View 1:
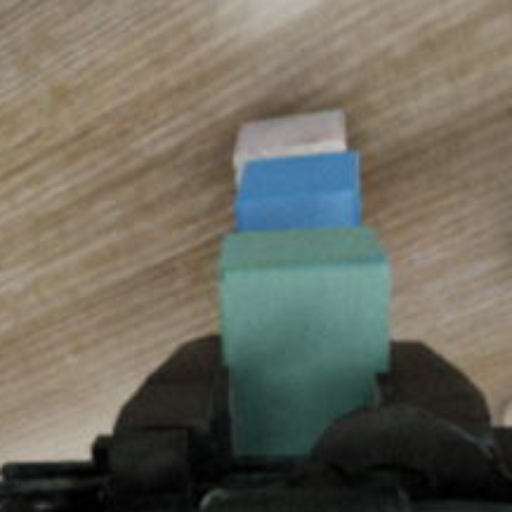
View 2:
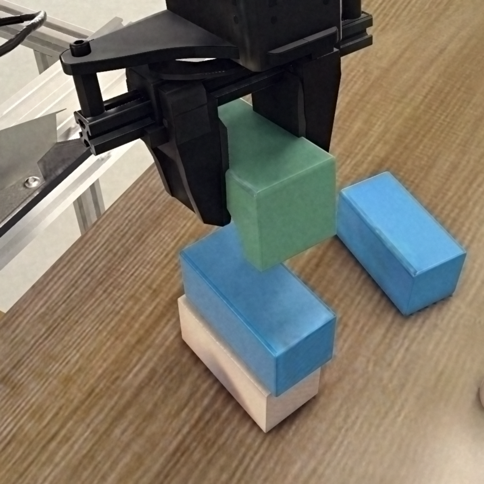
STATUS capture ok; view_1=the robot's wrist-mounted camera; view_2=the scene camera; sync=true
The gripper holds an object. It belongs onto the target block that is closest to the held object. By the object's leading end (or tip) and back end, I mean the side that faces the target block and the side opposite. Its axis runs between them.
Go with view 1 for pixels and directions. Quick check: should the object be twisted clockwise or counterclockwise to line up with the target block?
counterclockwise
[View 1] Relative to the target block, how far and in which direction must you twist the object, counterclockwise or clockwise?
Twist it 3° counterclockwise.
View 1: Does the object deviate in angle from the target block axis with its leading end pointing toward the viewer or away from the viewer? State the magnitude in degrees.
11° away
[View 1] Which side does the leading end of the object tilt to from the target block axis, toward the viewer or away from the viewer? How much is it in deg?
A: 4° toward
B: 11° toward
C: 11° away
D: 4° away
C
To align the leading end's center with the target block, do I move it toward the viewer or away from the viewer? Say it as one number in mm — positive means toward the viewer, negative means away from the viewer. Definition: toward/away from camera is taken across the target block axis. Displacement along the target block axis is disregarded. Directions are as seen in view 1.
-4.5
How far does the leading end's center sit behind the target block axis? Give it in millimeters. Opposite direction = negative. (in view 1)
-4.5
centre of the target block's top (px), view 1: [306, 313]
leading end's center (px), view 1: [303, 370]
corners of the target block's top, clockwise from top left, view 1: [232, 200], [360, 190], [370, 412], [260, 418]
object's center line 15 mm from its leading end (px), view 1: [303, 397]
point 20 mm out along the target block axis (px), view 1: [304, 354]
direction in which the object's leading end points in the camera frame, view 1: [0.04, -0.38, 0.92]
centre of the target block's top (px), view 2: [255, 281]
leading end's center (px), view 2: [247, 211]
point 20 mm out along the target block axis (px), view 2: [254, 246]
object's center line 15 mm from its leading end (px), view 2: [243, 174]
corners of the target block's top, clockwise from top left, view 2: [176, 250], [237, 217], [339, 315], [275, 357]
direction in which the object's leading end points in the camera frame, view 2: [0.10, 0.78, 0.62]
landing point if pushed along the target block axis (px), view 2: [248, 273]
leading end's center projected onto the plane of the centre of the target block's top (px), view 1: [305, 297]
